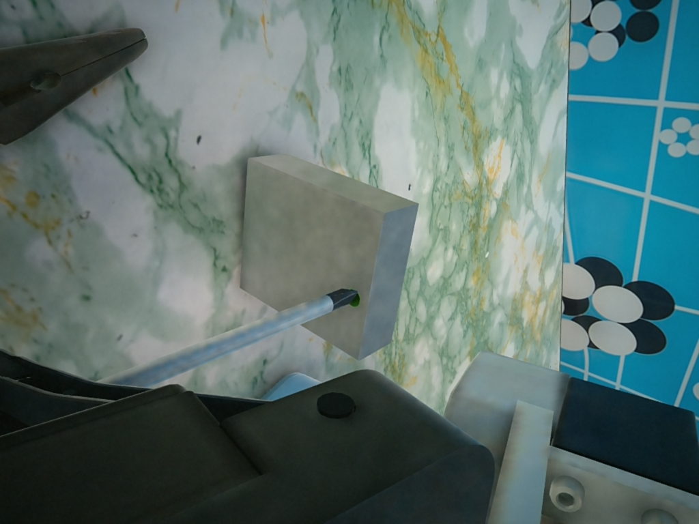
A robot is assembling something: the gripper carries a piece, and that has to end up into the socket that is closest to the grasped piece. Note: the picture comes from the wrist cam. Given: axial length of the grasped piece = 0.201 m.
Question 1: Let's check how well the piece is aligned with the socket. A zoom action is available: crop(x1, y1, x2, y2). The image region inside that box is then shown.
crop(290, 250, 410, 370)
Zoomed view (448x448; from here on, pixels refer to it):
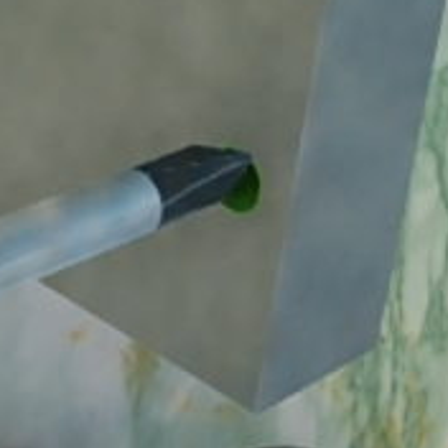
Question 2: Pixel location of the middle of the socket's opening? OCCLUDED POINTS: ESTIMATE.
[233, 179]
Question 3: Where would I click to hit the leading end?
[248, 157]
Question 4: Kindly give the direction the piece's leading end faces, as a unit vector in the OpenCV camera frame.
[0.66, -0.22, 0.71]
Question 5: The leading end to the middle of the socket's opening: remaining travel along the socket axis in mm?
6.1 mm
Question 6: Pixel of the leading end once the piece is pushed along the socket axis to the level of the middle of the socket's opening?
[288, 140]
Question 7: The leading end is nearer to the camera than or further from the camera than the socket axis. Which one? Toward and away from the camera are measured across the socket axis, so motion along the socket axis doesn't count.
Nearer
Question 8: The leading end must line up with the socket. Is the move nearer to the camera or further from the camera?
Further
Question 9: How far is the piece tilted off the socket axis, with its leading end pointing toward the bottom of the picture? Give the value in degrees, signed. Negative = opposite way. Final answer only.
1.1
